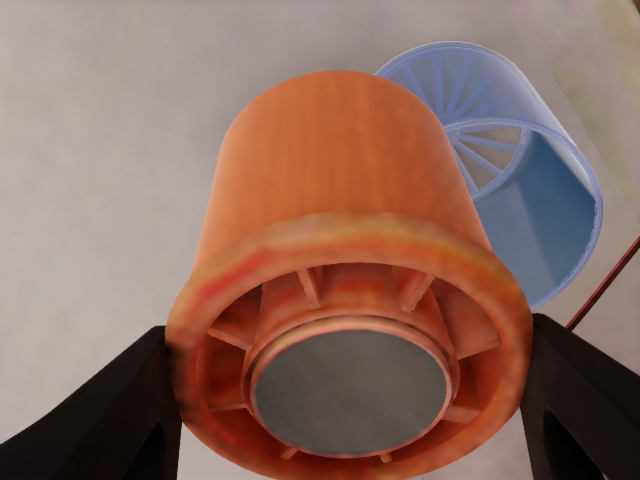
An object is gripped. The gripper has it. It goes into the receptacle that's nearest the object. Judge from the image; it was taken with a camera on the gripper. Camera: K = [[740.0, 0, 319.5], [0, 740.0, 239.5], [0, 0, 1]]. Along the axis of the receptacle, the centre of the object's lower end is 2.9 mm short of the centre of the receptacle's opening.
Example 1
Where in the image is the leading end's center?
[335, 177]

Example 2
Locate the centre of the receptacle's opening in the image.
[477, 232]

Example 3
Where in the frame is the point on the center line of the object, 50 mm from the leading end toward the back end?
[348, 353]

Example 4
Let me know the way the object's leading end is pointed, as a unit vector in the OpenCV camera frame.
[-0.03, -0.62, 0.78]

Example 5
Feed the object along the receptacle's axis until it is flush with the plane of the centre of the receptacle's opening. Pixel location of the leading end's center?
[334, 170]

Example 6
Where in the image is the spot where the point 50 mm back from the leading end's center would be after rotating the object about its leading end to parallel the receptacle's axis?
[345, 330]

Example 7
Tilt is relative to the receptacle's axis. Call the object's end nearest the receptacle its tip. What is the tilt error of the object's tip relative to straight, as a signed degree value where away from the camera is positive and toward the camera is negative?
-6°

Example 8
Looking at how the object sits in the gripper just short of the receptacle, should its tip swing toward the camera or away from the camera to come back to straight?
Its tip should swing 6° away from the camera.

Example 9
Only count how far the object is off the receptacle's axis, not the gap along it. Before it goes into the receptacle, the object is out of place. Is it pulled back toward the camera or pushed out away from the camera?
Pulled back
